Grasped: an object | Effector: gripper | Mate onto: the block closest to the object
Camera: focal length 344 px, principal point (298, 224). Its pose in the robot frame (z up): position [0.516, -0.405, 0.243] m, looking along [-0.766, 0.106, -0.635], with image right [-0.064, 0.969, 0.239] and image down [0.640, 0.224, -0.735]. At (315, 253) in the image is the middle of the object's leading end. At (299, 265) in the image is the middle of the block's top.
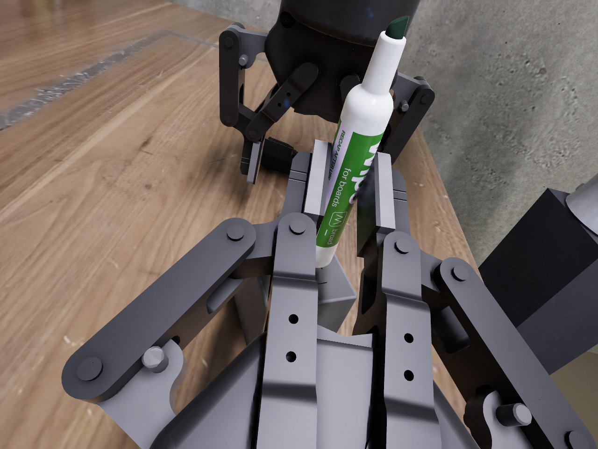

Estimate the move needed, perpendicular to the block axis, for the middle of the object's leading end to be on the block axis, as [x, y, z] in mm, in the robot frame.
[-5.3, -5.1, 0.0]

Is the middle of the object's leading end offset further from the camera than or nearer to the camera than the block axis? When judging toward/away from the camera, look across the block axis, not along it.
Nearer

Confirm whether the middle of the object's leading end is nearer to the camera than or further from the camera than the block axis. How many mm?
4.1 mm nearer

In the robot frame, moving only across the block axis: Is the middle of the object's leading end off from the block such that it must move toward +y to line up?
No

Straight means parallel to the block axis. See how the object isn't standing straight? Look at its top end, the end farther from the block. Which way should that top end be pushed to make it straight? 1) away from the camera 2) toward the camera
1

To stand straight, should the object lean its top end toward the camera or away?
away

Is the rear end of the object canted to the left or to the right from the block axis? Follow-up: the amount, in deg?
1° left

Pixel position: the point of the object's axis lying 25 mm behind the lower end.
(326, 224)

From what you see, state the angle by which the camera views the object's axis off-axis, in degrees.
37

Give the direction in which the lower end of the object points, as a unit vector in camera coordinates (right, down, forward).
[-0.17, 0.63, 0.76]

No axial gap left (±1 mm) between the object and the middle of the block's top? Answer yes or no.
No

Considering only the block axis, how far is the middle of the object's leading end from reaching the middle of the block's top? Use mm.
17.0 mm

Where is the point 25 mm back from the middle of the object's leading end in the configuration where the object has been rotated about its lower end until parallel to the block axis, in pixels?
(329, 218)

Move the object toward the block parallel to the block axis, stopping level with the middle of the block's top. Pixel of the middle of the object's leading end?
(307, 274)

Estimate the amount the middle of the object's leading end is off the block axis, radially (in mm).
7.4

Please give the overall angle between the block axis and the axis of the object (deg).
10
